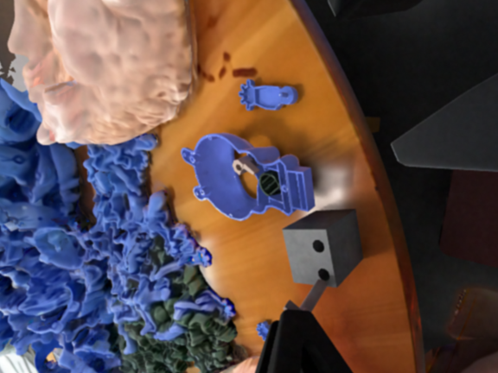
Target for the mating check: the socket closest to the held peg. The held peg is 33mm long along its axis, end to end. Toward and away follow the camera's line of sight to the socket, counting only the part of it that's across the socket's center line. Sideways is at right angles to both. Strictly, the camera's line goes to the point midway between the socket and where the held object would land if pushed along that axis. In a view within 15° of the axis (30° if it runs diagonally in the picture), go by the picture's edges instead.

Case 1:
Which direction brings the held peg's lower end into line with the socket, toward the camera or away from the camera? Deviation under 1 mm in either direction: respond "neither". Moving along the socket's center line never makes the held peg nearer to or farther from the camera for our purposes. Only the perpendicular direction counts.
Toward
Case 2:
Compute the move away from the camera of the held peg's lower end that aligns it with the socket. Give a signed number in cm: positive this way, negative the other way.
-0.28
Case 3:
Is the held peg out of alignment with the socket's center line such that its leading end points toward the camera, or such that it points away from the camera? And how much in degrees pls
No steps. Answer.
Away, 1°
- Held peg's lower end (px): (321, 283)
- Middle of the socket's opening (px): (323, 274)
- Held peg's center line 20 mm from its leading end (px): (306, 308)
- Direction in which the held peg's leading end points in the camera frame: [0.38, -0.38, 0.85]
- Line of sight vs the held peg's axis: 44°
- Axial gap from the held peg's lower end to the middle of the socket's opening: 0.34 cm
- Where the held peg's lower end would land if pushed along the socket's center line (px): (324, 280)
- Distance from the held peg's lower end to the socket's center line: 0.40 cm
